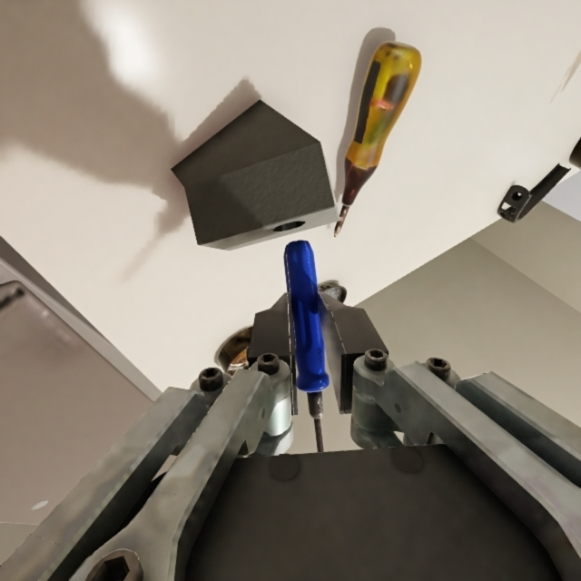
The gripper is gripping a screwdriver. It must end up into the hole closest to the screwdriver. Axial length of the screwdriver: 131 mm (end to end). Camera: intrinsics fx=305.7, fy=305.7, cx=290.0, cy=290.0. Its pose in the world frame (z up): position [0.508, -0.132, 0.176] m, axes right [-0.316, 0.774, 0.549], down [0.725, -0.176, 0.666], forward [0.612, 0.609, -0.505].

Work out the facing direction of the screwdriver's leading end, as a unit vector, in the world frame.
[-0.62, 0.16, -0.77]

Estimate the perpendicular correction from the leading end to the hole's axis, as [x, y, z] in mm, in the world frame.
[2.4, -0.1, -2.0]

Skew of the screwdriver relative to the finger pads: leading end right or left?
left
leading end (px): x=297, y=242
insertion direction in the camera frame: [-0.22, -0.98, 0.00]
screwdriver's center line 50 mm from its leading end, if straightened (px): x=321, y=346

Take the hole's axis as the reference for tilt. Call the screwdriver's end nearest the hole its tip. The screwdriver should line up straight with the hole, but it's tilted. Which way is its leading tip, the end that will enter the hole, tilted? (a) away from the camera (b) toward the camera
a

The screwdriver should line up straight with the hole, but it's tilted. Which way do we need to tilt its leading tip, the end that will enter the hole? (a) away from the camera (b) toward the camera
b

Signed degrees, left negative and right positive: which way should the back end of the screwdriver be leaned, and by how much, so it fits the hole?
+6°
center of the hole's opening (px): x=289, y=226
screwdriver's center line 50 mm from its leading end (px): x=309, y=350

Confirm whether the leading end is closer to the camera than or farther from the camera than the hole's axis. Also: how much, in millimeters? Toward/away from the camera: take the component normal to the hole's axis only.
Hard to tell from this view: somewhere between 9 mm closer and 1 mm farther. A closer look or another angle would help.
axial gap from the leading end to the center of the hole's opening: 8 mm
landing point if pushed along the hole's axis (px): x=293, y=224
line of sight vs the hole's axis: 78°
